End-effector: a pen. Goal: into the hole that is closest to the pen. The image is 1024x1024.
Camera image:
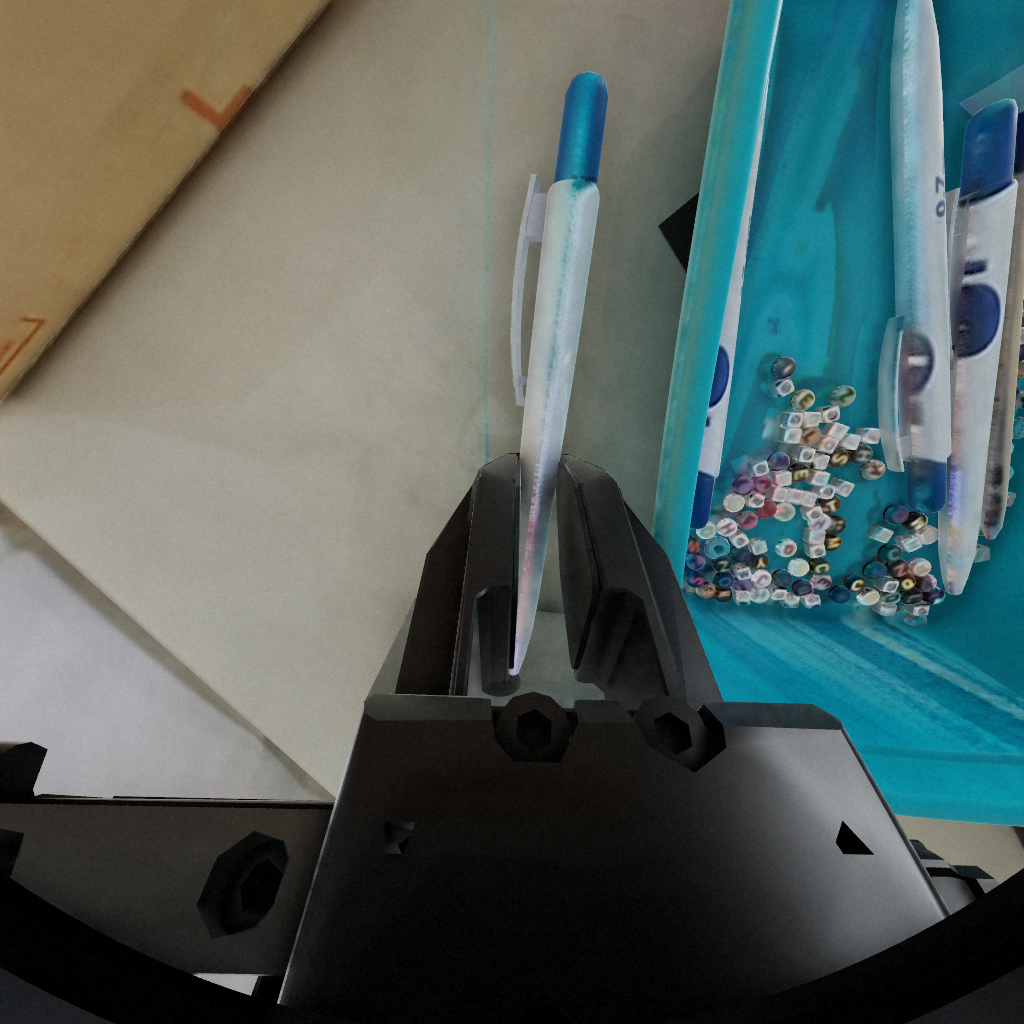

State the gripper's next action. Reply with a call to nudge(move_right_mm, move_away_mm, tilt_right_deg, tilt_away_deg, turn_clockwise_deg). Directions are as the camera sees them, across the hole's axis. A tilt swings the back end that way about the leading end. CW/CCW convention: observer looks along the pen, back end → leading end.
nudge(-4.3, 3.9, 1, 0, 0)

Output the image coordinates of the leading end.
[512, 672]

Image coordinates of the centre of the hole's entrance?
[497, 679]

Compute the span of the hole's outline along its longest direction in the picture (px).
46 px

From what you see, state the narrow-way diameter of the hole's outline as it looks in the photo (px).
33 px

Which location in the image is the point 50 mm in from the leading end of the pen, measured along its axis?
[531, 519]

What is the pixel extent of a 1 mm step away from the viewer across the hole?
2.2

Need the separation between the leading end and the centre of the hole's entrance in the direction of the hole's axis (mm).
6.7 mm

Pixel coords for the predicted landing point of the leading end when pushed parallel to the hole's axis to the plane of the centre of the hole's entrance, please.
[510, 690]

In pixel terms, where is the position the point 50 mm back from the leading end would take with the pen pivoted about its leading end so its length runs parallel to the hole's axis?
[534, 520]
